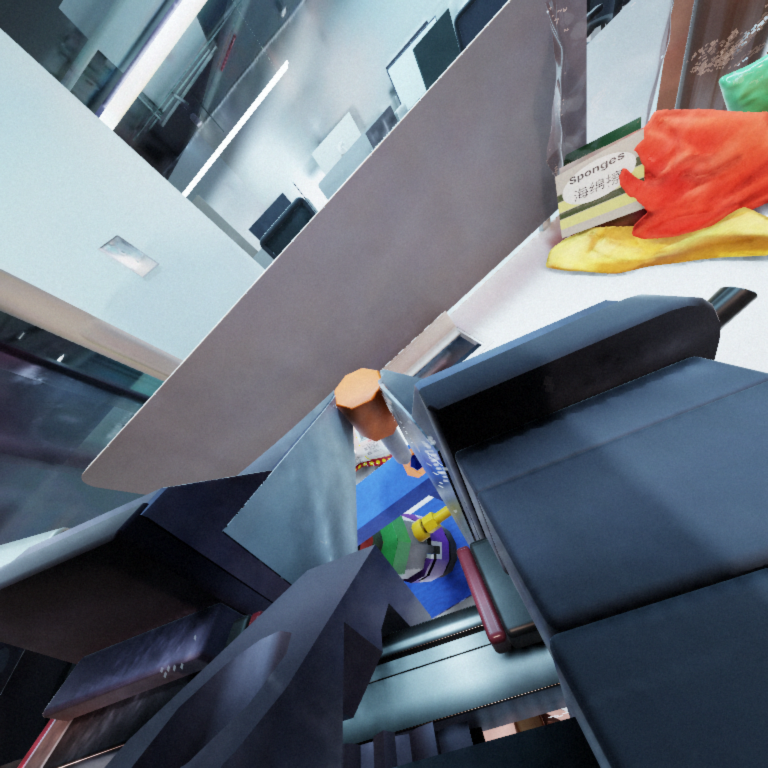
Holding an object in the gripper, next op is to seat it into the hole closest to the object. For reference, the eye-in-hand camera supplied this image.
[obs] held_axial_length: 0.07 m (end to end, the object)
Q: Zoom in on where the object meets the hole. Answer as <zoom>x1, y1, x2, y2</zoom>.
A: <zoom>330, 390, 470, 530</zoom>
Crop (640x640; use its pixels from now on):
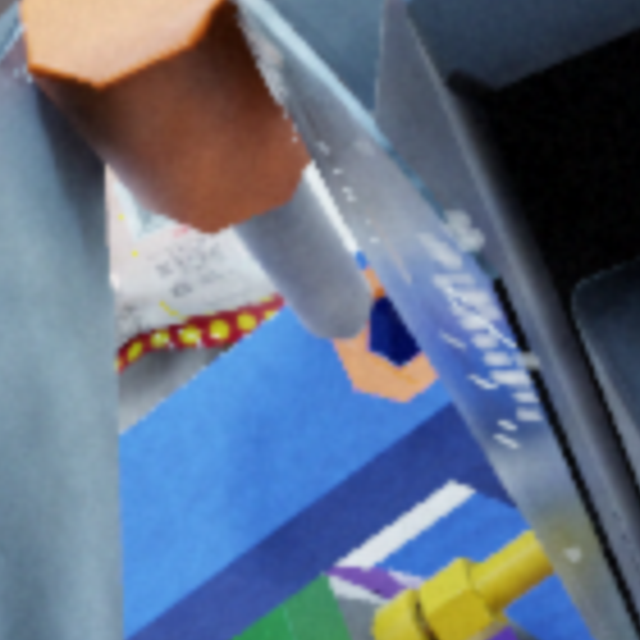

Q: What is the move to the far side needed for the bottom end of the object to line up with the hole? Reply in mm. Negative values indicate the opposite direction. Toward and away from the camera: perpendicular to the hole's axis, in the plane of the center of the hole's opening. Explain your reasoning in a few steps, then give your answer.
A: Leading end at [345, 317], hole at [397, 322]
Gap along the axis ≈ 25.3 mm
Pushed straight in, it lands at [434, 368]
Its miss has a component of 54.4 px to the near side
Scale that way ≈ 5.89 px/mm
Offset = 54.4 / 5.89 = 9.2 mm
Final answer: 9.2

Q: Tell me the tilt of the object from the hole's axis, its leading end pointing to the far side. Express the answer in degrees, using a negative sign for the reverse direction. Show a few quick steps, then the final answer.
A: Leading end at [345, 317]
50 mm back along its center line: [208, 111]
If it were straight, that would be at [87, 168]
The difference has a component of 59.4 px to the near side
At about 6.51 px/mm, that's 59.4 / 6.51 = 9.1 mm
Its tail end leans asin(9.1 / 50) = 10° that way, so its leading end points to the far side
Final answer: 10

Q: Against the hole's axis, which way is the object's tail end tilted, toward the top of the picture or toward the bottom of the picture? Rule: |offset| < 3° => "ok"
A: up

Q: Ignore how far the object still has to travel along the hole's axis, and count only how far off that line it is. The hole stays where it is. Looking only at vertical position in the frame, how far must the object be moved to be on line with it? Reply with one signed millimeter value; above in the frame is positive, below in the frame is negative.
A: +3.0 mm

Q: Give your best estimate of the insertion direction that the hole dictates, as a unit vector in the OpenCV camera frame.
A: [0.58, 0.51, 0.63]

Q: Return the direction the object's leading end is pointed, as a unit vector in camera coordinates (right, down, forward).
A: [0.33, 0.64, 0.70]

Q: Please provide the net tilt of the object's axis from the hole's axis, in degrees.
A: 16
